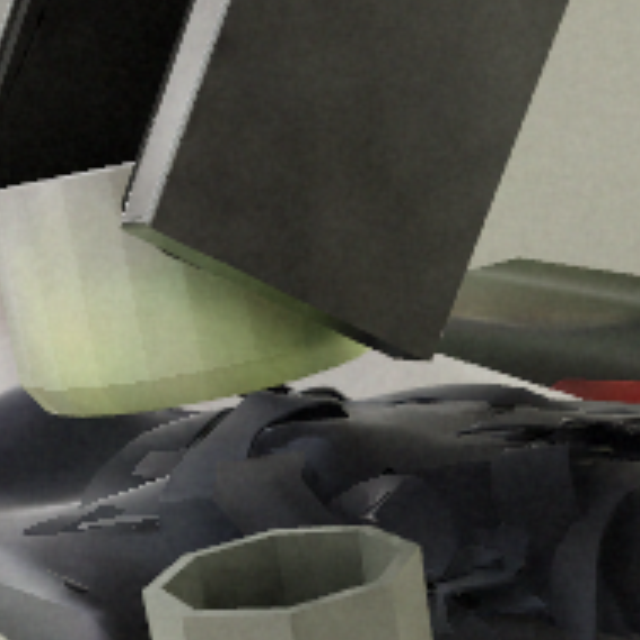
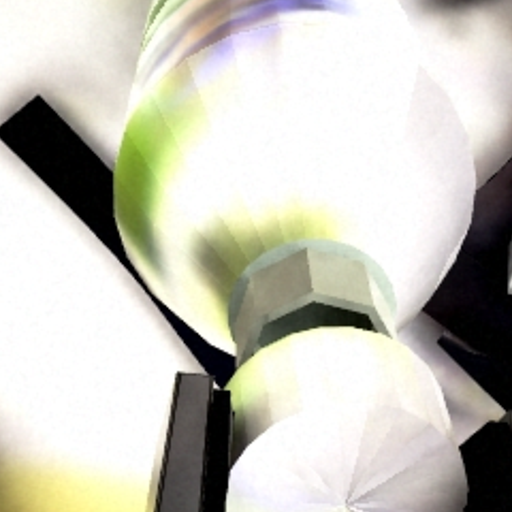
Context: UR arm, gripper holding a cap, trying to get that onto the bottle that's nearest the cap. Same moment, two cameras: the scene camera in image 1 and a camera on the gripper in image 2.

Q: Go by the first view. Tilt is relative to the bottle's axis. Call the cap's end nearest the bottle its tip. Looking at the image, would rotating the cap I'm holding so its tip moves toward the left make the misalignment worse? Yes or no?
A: No

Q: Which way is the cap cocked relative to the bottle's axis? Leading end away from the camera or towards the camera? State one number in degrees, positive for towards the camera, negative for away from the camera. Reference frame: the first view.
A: +2

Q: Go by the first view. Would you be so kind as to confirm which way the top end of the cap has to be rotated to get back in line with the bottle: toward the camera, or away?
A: Toward

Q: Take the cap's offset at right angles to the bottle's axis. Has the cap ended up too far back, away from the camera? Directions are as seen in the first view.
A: No

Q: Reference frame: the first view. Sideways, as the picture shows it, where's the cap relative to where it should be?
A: Too far left

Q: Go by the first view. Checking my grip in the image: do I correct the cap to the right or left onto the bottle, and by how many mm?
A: Right, 3.3 mm
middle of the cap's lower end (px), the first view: (208, 372)
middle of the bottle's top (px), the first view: (281, 567)
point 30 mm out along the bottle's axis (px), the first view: (223, 203)
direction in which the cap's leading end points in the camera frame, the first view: [0.18, 0.93, 0.32]
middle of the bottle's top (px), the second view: (318, 363)
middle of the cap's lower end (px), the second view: (327, 415)
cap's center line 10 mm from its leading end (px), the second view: (337, 468)
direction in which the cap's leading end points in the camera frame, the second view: [-0.09, -0.39, 0.92]
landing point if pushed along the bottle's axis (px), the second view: (317, 336)
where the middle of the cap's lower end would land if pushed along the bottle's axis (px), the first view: (243, 585)

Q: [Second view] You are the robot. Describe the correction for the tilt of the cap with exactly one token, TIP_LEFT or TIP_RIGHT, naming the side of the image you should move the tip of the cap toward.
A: TIP_RIGHT

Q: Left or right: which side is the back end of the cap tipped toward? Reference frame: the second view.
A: Right
